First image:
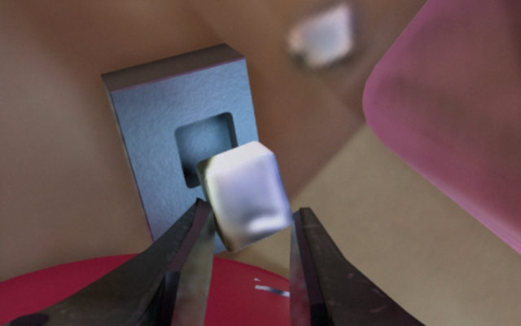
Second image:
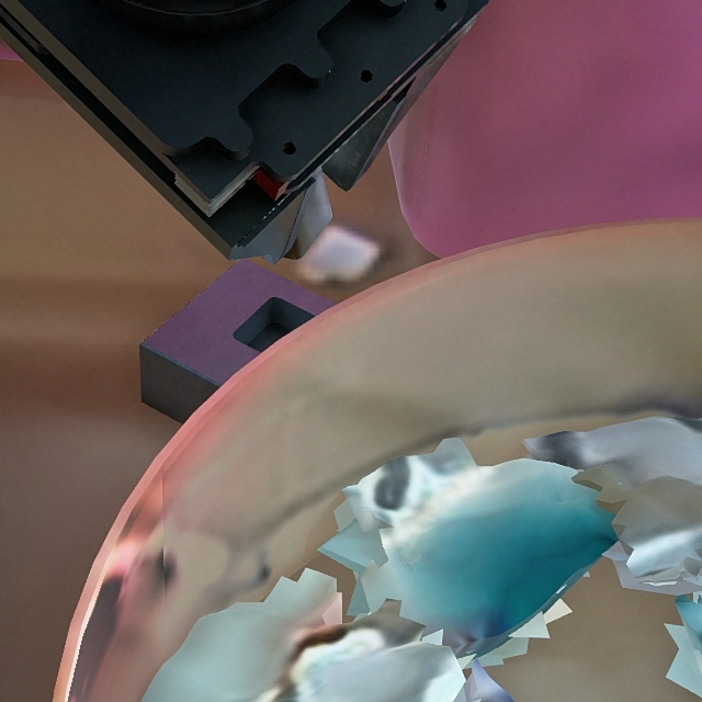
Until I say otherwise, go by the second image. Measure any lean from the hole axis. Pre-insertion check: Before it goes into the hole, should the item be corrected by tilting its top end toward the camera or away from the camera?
Its top end should be tilted 4° toward the camera.
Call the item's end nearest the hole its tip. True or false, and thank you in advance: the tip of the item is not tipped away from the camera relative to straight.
True
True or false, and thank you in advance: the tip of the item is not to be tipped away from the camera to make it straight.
False
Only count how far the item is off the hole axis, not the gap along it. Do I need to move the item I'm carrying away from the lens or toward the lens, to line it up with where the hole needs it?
I need to move it toward the lens.
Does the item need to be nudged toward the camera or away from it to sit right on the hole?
Toward it
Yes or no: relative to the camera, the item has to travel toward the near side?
Yes
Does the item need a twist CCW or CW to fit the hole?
It needs a 3° twist CW.
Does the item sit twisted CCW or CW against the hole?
It sits twisted 3° CCW.
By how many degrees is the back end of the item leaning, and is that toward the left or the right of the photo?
13°, toward the left.
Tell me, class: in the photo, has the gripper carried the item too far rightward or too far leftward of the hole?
It has carried it too far leftward.
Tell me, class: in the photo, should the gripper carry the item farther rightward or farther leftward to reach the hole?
It should carry it farther rightward.
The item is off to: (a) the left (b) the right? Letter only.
a
